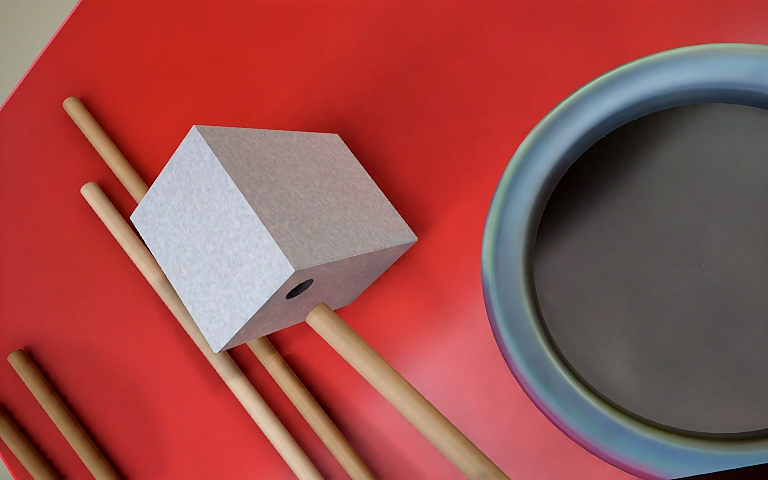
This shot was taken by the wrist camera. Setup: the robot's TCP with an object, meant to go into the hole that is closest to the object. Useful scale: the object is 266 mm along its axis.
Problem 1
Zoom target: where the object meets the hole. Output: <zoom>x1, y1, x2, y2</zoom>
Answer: <zoom>230, 240, 410, 420</zoom>
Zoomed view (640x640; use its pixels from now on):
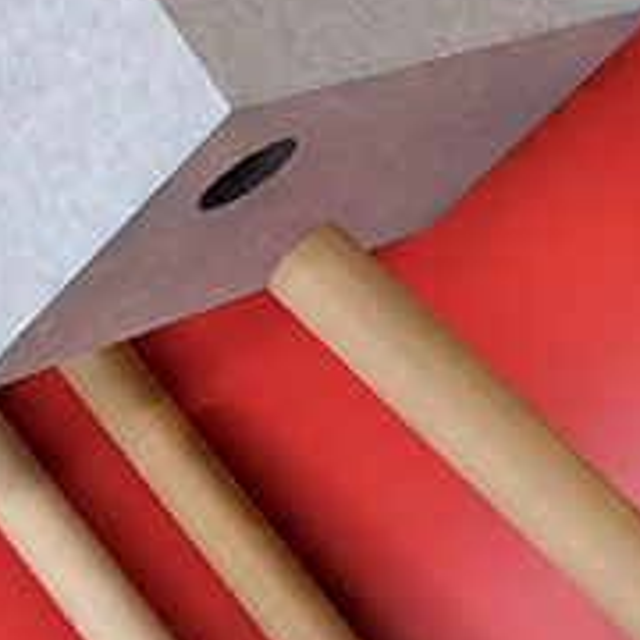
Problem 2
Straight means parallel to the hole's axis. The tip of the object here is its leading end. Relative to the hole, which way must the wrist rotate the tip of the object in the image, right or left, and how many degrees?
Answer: Right, 11 degrees
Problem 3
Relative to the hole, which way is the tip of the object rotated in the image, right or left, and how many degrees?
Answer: Left, 11 degrees
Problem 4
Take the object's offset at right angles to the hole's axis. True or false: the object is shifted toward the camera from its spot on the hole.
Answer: False
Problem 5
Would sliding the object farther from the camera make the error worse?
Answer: Yes
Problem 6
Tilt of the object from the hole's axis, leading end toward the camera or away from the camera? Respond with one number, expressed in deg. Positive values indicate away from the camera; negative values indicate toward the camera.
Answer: +2
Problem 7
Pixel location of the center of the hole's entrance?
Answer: (247, 175)
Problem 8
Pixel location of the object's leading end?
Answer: (299, 252)
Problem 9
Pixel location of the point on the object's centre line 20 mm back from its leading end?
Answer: (502, 446)
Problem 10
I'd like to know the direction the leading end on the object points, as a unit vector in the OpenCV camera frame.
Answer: [-0.73, -0.64, 0.24]
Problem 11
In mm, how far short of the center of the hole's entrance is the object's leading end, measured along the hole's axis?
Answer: 5.6 mm
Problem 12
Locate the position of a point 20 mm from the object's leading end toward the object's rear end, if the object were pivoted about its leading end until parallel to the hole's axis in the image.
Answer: (460, 485)
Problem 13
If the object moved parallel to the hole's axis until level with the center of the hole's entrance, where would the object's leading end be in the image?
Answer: (255, 189)
